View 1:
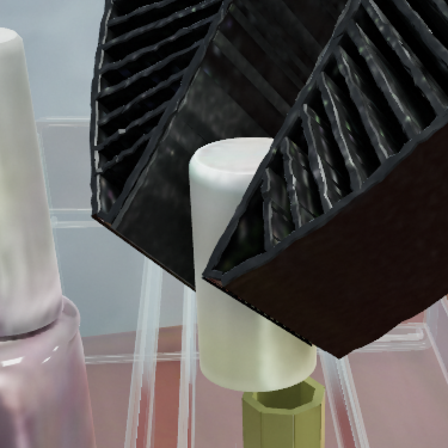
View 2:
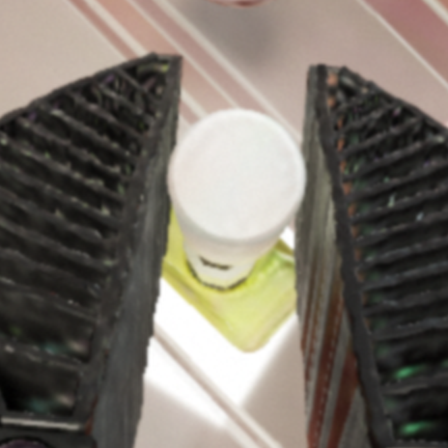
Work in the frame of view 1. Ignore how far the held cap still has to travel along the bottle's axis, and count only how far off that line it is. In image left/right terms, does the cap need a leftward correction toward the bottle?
No

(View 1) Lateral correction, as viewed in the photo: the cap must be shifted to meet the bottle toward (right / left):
Right

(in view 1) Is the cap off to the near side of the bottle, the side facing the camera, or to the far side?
near

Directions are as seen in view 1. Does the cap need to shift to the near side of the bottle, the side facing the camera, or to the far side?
far

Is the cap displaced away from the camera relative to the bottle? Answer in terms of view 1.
No
